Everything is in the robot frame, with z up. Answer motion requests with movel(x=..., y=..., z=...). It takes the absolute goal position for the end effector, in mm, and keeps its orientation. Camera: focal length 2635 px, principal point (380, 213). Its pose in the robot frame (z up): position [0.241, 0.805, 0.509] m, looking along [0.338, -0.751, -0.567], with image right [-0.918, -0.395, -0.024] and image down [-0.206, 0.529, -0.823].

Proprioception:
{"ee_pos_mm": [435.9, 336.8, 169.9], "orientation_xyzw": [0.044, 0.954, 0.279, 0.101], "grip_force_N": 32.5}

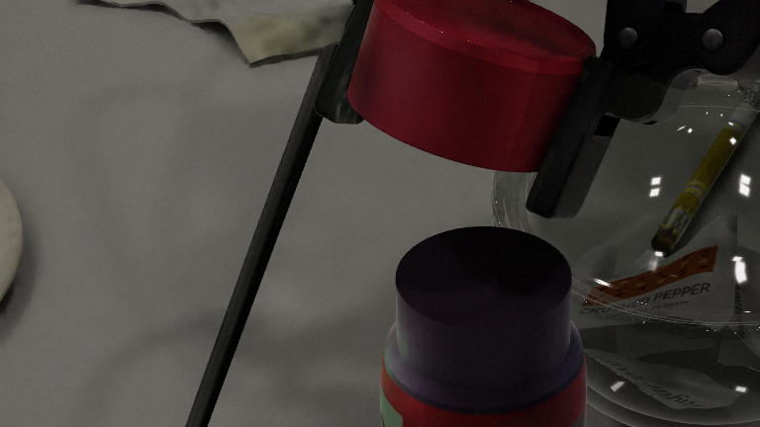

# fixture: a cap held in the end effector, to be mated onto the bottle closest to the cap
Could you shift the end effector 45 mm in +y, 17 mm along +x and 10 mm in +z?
movel(x=452.9, y=381.8, z=179.9)

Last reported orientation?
[0.044, 0.954, 0.279, 0.101]
